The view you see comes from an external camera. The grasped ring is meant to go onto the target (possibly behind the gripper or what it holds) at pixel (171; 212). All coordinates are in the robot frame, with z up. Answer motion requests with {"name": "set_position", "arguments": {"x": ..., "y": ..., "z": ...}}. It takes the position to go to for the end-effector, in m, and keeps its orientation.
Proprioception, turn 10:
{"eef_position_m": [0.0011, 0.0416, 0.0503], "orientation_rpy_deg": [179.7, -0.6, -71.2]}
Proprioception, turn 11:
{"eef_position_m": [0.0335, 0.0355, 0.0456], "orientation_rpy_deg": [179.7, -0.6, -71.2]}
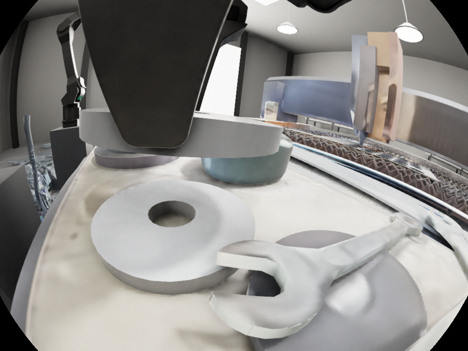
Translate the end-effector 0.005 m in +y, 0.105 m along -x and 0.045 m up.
{"name": "set_position", "arguments": {"x": -0.0715, "y": 0.0405, "z": 0.0906}}
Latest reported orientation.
[179.7, -0.6, -71.2]
